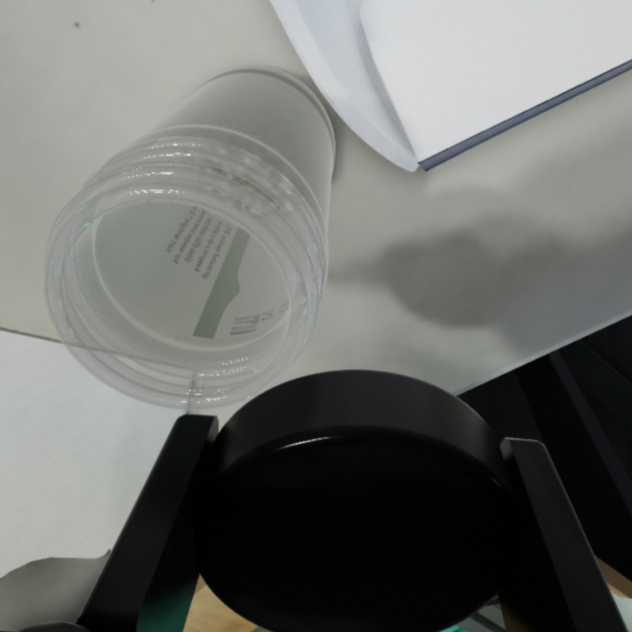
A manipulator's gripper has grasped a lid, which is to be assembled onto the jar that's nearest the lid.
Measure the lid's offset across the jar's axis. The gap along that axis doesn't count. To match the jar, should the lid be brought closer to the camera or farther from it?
Closer
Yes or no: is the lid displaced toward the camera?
No
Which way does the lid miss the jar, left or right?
right
